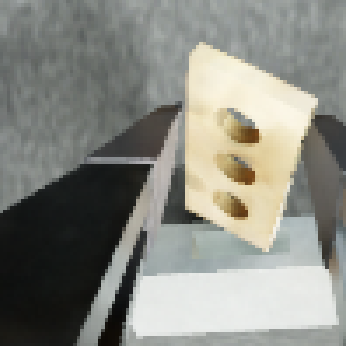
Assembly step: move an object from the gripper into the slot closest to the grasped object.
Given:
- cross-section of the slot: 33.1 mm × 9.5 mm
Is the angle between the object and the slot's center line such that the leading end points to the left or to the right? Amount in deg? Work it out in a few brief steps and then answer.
Leading end at (229, 221)
50 mm back along its center line: (244, 129)
If it were straight, that would be at (206, 120)
The difference has a component of 34.9 px to the right
At about 4.03 px/mm, that's 34.9 / 4.03 = 8.7 mm
Its rear end leans asin(8.7 / 50) = 10° that way, so its leading end points to the left
Final answer: Left, 10 deg
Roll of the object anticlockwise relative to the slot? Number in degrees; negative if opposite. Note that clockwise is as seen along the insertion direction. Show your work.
Across its leading end, its midline runs from (189, 200) to (270, 244)
Matched to the slot, that would run from (182, 220) to (275, 223)
So it's rolled about 28° clockwise
Final answer: -28
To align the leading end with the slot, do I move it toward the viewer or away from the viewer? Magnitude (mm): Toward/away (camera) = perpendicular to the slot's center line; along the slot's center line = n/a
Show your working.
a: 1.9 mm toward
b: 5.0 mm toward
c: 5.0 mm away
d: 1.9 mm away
Leading end at (229, 221), slot at (240, 242)
Gap along the axis ≈ 23.6 mm
Pushed straight in, it lands at (237, 257)
Its miss has a component of 14.4 px toward the viewer
Scale that way ≈ 2.86 px/mm
Offset = 14.4 / 2.86 = 5.0 mm
Final answer: c
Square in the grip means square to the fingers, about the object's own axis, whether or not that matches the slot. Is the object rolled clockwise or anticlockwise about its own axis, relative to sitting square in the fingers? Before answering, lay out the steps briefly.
Across its leading end, its midline runs from (189, 200) to (270, 244)
Square in the fingers, that would run from (182, 218) to (275, 225)
So it's rolled about 25° clockwise
Final answer: Clockwise
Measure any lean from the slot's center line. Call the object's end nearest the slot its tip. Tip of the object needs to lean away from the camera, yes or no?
No
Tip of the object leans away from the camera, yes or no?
Yes
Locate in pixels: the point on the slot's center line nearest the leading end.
(232, 205)
